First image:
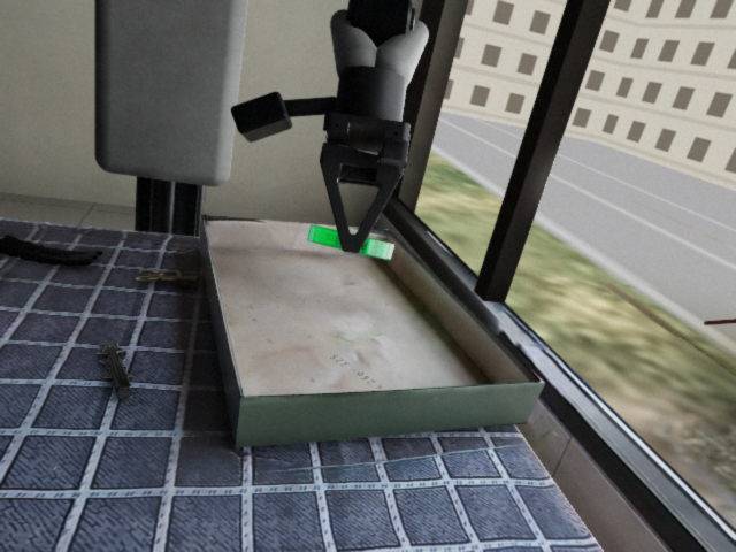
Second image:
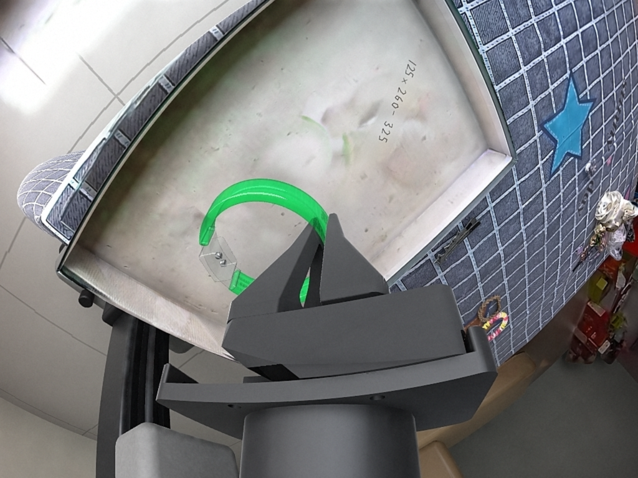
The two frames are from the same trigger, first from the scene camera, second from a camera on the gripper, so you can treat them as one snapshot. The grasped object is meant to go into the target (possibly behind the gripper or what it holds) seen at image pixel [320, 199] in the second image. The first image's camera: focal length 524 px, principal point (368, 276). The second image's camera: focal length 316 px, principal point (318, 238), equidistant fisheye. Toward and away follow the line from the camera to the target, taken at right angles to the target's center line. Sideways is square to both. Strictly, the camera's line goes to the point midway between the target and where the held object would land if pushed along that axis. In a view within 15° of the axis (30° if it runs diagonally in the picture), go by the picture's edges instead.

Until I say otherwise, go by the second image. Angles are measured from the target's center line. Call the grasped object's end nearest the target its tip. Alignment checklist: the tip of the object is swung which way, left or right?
right
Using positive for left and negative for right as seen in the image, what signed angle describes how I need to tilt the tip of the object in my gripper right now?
19.9°
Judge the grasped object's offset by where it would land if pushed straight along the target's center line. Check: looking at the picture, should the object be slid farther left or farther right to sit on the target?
Farther right
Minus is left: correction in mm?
37 mm
